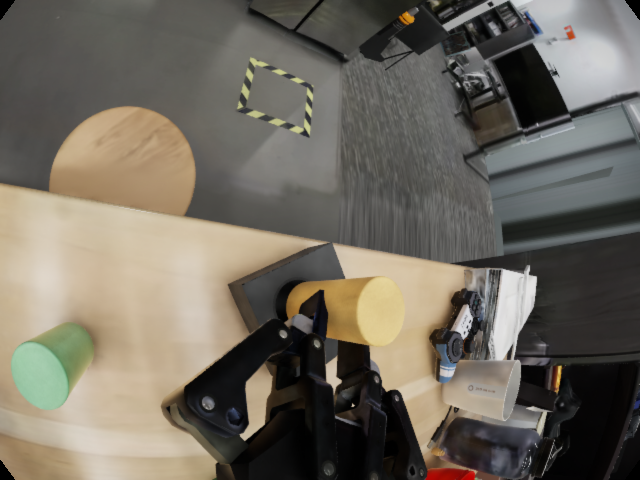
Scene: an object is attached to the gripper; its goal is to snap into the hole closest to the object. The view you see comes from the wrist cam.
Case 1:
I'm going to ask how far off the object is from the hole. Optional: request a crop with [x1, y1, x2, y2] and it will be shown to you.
[230, 190, 430, 390]
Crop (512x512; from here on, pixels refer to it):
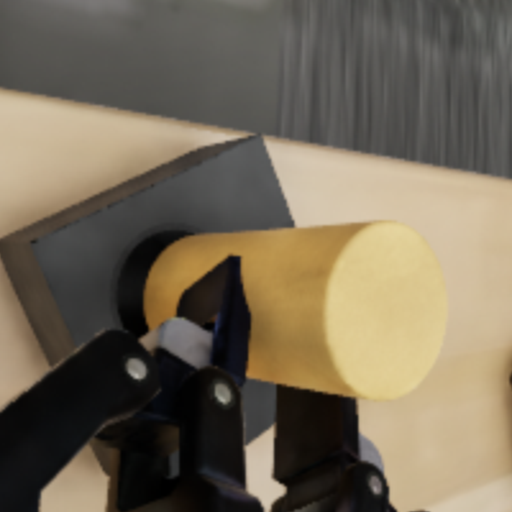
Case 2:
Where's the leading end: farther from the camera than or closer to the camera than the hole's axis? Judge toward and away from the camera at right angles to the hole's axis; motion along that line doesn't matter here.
Farther
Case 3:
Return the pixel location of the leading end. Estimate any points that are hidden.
(200, 299)
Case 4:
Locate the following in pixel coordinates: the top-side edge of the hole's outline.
(183, 229)
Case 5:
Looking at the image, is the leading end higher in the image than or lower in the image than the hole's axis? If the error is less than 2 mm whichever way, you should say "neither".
neither
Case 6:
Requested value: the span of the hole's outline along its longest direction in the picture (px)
130
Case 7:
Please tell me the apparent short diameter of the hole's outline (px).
113
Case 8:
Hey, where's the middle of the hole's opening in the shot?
(176, 295)
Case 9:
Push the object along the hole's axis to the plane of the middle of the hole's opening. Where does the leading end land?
(188, 298)
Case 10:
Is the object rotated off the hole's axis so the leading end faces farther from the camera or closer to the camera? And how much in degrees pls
0.1° farther
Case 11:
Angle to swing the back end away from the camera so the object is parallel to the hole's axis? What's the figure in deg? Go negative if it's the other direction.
+0.1
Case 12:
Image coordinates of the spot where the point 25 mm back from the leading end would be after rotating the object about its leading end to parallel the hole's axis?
(251, 305)
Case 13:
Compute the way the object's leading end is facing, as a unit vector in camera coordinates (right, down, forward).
[-0.57, 0.16, 0.80]
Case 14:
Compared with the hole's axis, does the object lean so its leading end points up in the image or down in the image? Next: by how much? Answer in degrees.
0.8° down
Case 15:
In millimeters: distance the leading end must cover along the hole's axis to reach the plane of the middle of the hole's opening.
6.6 mm
